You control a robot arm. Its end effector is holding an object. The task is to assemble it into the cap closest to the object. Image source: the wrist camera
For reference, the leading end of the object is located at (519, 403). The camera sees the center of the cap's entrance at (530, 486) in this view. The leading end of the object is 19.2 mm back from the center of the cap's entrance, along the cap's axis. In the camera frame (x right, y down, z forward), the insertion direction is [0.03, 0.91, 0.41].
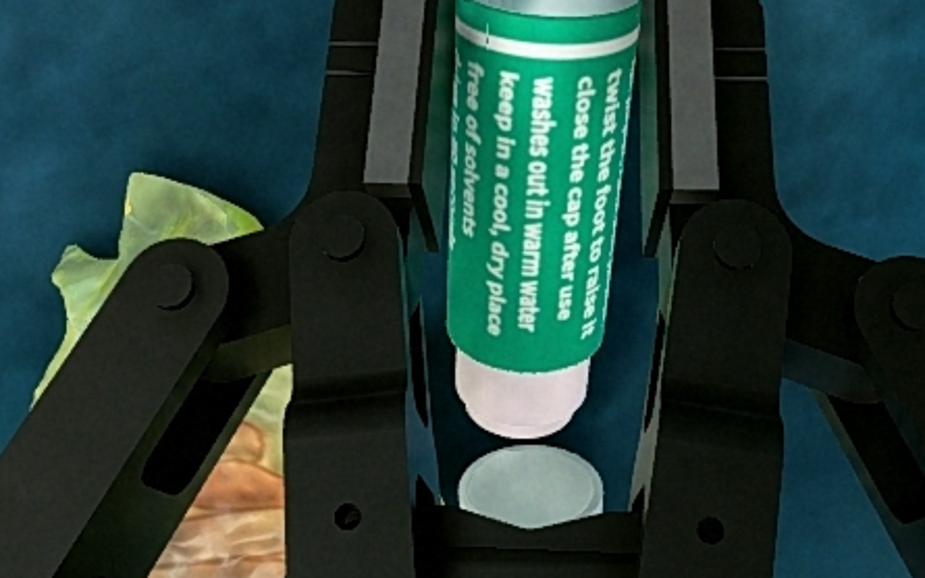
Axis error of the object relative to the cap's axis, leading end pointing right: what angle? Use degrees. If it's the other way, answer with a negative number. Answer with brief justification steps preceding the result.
Leading end at (519, 403)
50 mm back along its center line: (538, 139)
If it were straight, that would be at (513, 127)
The difference has a component of 24.1 px right
At about 6.6 px/mm, that's 24.1 / 6.6 = 3.7 mm
Its rear end leans asin(3.7 / 50) = 4° that way, so its leading end points left
Final answer: -4
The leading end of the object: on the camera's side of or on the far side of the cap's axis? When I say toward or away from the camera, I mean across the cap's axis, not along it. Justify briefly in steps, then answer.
Leading end at (519, 403), cap at (530, 486)
Gap along the axis ≈ 19.2 mm
Pushed straight in, it lands at (521, 493)
Its miss has a component of 7.6 px towards the camera
Scale that way ≈ 3.43 px/mm
Offset = 7.6 / 3.43 = 2.2 mm
Final answer: Camera's side
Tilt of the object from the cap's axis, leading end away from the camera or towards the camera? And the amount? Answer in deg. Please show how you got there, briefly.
Leading end at (519, 403)
50 mm back along its center line: (538, 139)
If it were straight, that would be at (513, 127)
The difference has a component of 10.8 px towards the camera
At about 2.1 px/mm, that's 10.8 / 2.1 = 5.1 mm
Its rear end leans asin(5.1 / 50) = 6° that way, so its leading end points away from the camera
Final answer: Away, 6 degrees
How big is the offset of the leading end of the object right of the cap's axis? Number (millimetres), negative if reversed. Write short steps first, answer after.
Leading end at (519, 403), cap at (530, 486)
Gap along the axis ≈ 19.2 mm
Pushed straight in, it lands at (521, 493)
Its miss has a component of 9.1 px left
Scale that way ≈ 5.52 px/mm
Offset = 9.1 / 5.52 = 1.6 mm
Final answer: -1.6
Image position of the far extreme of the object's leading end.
(519, 370)
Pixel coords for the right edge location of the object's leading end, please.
(574, 405)
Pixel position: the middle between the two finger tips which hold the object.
(547, 10)
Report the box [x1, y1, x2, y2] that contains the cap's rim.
[468, 449, 592, 526]
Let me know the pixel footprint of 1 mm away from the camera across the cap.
3.4
